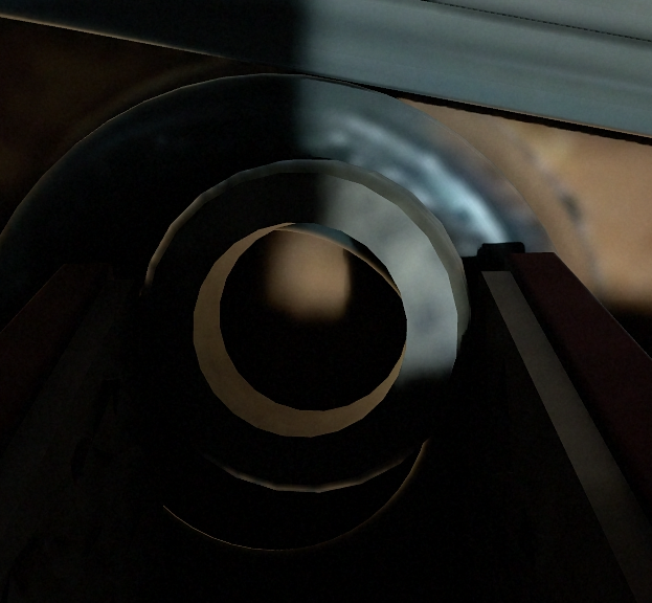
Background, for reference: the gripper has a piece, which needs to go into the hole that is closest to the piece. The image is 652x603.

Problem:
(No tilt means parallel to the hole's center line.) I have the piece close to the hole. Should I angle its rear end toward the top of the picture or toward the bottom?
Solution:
Top
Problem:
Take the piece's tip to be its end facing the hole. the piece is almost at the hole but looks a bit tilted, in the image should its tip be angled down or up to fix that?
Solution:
its tip should be angled down.
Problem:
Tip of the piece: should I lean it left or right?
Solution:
Left.
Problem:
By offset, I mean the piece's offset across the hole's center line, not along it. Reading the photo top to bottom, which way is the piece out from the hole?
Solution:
Toward the top
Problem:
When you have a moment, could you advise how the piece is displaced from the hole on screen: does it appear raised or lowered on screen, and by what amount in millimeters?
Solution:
Raised, 6.8 mm
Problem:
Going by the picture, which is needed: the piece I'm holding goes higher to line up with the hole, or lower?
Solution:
lower
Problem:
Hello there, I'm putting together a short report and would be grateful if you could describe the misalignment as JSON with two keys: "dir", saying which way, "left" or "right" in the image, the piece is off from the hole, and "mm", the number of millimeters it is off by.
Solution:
{"dir": "right", "mm": 4.2}
